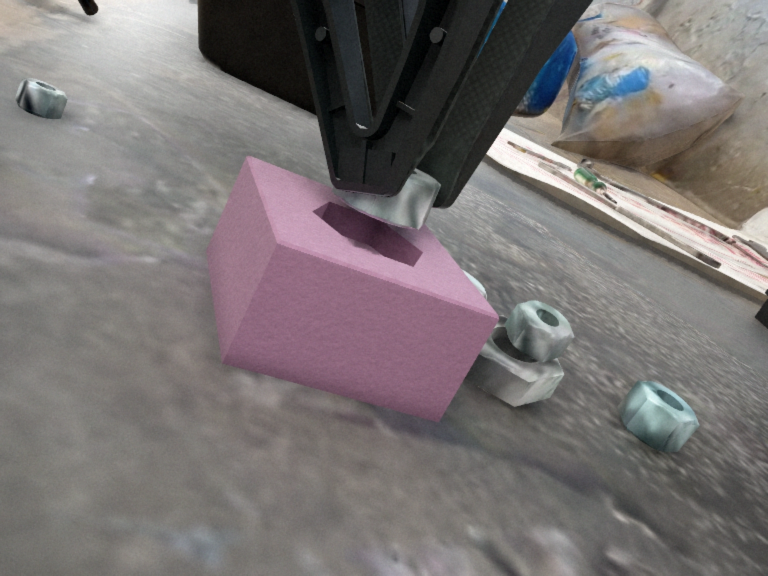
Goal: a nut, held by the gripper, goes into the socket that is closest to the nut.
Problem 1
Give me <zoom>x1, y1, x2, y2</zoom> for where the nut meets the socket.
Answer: <zoom>280, 130, 470, 320</zoom>
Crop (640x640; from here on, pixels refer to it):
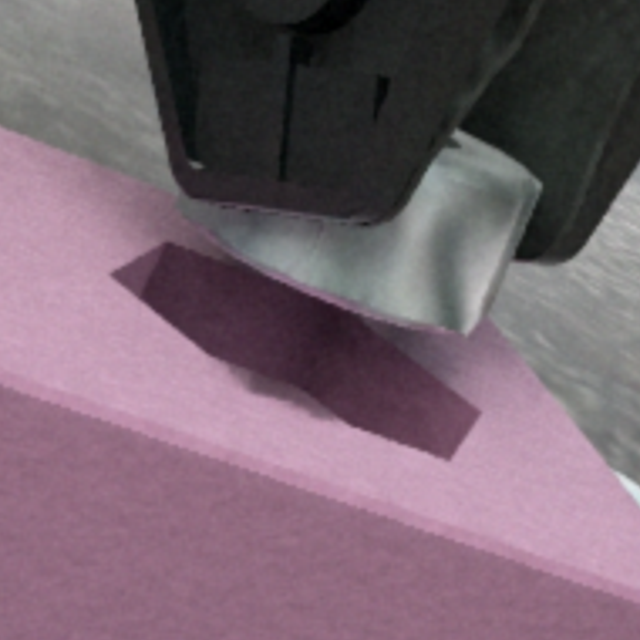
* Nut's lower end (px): (331, 272)
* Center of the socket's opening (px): (302, 346)
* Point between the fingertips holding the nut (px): (367, 192)
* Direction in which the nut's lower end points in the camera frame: [-0.37, 0.89, 0.27]
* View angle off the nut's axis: 79°
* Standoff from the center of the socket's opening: 2.7 mm
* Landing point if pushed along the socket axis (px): (312, 311)
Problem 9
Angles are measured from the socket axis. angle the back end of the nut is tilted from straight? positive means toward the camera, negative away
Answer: -3°
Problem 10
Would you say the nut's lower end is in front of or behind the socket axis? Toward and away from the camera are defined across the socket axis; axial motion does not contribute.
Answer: Behind
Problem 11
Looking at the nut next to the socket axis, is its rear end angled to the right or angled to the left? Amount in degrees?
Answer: 5° left
